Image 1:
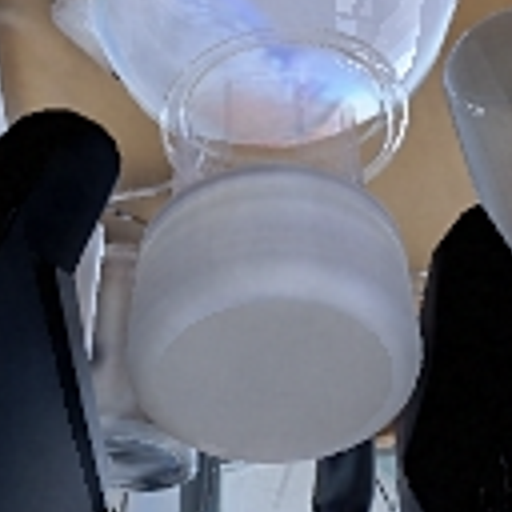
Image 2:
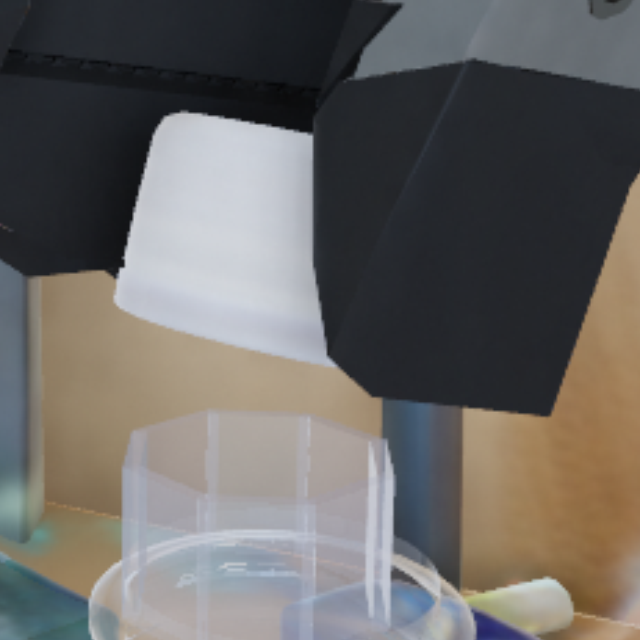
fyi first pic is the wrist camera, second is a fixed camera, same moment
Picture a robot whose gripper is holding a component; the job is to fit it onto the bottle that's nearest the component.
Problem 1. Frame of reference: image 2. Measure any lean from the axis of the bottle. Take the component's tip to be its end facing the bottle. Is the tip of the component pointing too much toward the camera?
Yes
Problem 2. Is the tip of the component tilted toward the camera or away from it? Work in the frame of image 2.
toward
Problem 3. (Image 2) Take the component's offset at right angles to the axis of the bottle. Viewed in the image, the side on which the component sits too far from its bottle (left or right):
Right
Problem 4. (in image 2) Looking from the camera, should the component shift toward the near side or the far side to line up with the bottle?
Near side
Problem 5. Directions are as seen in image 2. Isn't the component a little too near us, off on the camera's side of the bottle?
No
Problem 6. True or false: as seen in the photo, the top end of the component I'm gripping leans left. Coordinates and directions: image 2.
False
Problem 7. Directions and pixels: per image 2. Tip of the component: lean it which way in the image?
Right
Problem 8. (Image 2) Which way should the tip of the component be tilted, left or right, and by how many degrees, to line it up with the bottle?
Right, 11 degrees
